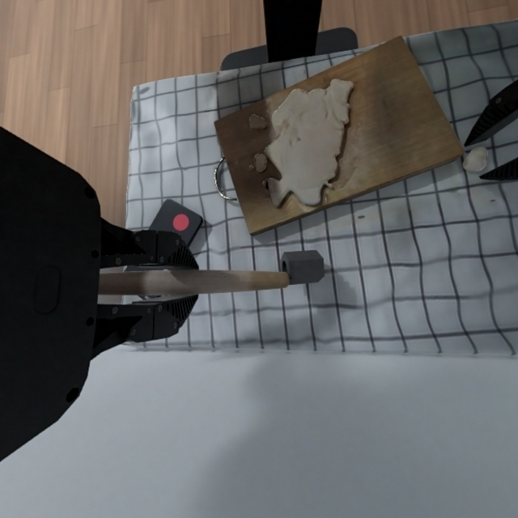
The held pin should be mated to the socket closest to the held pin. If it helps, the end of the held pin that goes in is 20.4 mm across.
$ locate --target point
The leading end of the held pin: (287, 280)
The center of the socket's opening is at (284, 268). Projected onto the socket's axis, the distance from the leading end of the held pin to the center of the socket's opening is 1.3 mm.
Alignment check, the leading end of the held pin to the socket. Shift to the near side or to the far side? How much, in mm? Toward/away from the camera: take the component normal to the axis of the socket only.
Hard to tell from this view: probably between 2 mm to the near side and 17 mm to the far side. A closer look or another angle would help.
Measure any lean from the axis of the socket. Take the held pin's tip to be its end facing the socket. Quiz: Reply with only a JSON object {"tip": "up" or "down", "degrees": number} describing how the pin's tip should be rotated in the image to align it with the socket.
{"tip": "up", "degrees": 4}
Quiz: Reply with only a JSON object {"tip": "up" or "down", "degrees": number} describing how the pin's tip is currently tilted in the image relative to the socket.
{"tip": "down", "degrees": 4}
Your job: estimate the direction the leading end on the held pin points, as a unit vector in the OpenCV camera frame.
[0.99, 0.00, 0.15]
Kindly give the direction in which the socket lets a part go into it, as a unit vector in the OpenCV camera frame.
[0.99, -0.07, 0.14]
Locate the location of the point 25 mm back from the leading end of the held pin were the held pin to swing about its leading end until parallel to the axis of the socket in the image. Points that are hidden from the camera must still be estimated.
(266, 281)
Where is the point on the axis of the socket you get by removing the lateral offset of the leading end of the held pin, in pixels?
(283, 268)
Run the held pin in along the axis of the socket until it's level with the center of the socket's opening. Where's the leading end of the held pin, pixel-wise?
(289, 279)
